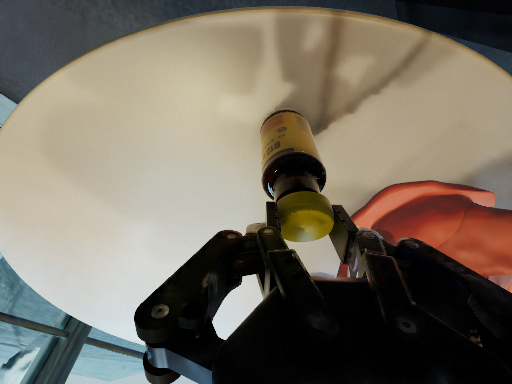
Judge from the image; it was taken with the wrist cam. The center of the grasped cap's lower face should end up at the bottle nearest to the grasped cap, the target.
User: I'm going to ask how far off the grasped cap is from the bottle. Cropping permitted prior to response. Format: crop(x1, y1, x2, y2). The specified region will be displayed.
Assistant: crop(240, 160, 340, 260)
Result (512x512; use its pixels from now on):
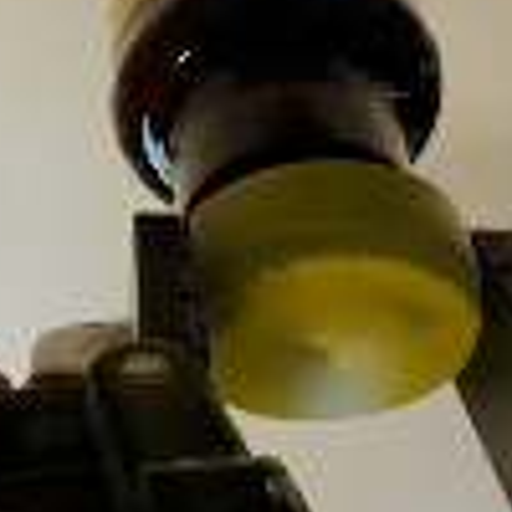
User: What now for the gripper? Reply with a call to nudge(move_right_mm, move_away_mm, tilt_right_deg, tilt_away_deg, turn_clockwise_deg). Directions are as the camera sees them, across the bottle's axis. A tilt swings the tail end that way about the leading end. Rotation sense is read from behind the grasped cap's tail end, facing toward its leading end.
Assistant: nudge(-1.5, -3.0, 2, -7, 0)
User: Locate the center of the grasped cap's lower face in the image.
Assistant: (316, 258)
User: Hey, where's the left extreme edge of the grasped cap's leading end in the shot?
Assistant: (170, 277)
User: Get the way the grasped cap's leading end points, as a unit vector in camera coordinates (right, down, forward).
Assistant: [0.01, -0.75, 0.66]
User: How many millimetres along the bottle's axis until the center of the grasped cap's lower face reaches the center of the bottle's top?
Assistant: 2.6 mm
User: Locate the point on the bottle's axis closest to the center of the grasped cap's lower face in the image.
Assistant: (302, 244)
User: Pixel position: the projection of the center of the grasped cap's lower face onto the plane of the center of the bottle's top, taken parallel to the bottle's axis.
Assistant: (313, 244)
